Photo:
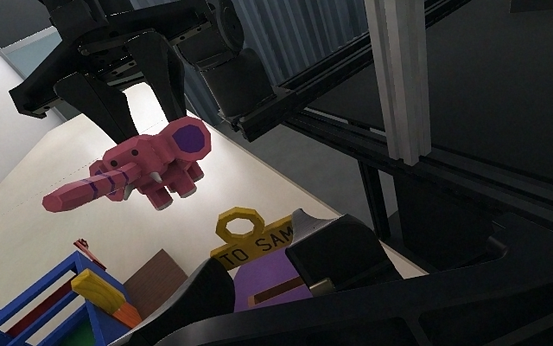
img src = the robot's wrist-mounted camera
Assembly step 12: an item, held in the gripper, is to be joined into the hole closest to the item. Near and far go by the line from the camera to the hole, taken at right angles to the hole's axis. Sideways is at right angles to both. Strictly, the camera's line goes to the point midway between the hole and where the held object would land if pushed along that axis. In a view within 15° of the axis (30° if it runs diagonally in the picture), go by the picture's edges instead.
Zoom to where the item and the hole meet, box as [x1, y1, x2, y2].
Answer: [180, 150, 370, 340]
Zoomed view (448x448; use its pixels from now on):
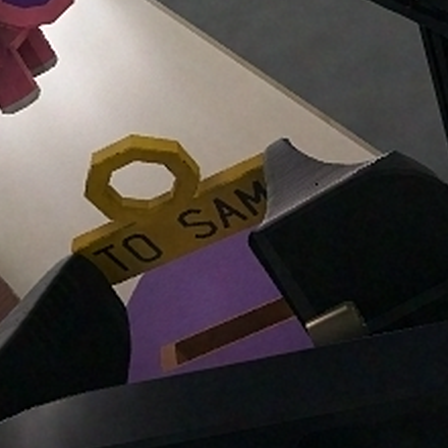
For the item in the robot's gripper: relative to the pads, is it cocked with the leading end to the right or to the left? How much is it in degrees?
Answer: 0°
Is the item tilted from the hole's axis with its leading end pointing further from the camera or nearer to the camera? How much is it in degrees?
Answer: further, 1°
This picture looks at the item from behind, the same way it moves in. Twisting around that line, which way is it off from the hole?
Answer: Clockwise.
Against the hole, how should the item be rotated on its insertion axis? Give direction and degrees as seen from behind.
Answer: Anticlockwise 6°
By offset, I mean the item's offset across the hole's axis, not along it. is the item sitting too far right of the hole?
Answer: no
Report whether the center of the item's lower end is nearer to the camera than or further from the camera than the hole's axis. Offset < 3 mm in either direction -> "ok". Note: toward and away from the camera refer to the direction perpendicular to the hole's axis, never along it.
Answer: further
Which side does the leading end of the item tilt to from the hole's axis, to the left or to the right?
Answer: right
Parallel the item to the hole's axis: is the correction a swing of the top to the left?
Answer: no
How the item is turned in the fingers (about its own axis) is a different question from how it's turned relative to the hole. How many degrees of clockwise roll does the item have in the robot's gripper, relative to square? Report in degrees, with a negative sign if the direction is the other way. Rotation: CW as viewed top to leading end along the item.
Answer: 7
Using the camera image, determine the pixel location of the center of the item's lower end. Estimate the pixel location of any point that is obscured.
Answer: (201, 241)
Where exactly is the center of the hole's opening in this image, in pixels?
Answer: (268, 314)
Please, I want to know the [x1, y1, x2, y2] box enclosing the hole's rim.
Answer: [174, 264, 368, 365]
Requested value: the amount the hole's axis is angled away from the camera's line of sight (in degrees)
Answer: 36°
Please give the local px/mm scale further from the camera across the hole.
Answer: 3.4
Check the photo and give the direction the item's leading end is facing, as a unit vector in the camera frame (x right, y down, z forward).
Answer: [0.47, 0.67, 0.57]
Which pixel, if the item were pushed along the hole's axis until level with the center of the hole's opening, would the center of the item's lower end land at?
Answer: (245, 306)
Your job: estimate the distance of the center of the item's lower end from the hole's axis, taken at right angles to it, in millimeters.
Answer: 7 mm
